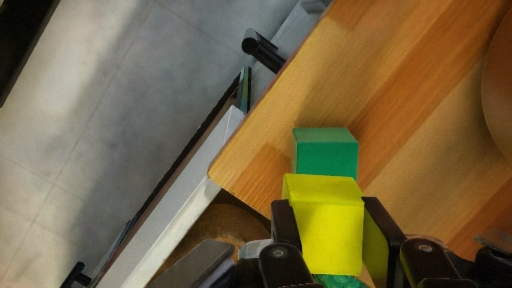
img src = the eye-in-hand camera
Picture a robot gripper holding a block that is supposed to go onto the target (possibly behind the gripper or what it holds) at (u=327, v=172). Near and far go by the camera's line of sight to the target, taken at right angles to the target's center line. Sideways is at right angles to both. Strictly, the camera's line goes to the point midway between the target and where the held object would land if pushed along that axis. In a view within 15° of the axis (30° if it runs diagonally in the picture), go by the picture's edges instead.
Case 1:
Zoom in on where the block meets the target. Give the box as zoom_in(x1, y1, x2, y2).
zoom_in(220, 108, 400, 288)
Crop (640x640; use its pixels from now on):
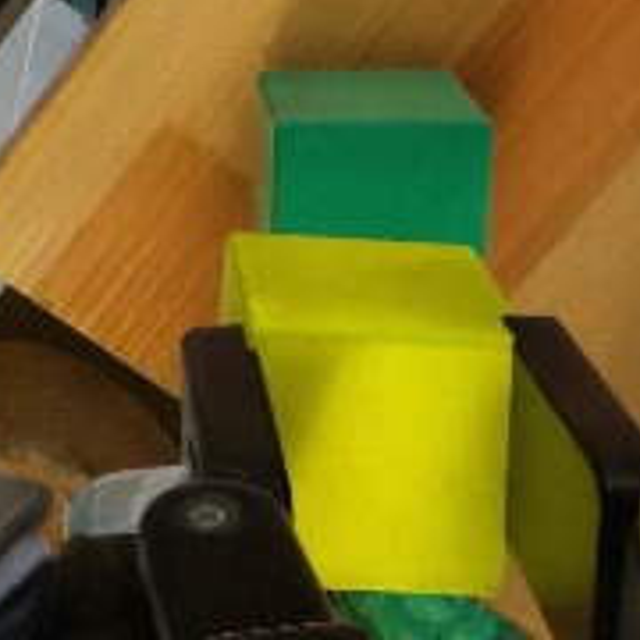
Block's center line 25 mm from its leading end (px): (373, 449)
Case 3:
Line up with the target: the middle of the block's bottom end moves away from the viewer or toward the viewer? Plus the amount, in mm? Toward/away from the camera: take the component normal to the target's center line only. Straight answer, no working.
Toward, 2.3 mm
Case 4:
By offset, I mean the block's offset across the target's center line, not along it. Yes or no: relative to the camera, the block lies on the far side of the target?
Yes
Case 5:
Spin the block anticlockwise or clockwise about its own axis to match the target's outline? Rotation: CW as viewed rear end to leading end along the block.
Anticlockwise
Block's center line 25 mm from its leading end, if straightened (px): (369, 451)
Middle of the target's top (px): (381, 227)
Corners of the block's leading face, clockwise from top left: (226, 228), (473, 243), (442, 466), (205, 454)
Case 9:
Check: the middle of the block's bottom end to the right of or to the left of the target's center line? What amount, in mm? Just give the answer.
Left, 10.8 mm
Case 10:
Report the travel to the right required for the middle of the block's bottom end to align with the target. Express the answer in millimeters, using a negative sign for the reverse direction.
10.8
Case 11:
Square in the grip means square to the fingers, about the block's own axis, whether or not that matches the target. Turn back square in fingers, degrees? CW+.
-5.1°
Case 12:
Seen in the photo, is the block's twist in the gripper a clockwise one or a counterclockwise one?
It's a clockwise twist.
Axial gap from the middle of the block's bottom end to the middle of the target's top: 25.6 mm
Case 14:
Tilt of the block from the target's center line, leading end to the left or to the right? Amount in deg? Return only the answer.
Left, 1.0°
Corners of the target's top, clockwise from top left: (275, 125), (495, 123), (482, 326), (271, 328)
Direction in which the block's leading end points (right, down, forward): [-0.02, -0.28, 0.96]
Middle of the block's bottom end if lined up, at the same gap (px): (416, 302)
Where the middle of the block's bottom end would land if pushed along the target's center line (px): (311, 271)
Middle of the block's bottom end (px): (337, 350)
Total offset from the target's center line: 11.0 mm
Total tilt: 1.0°
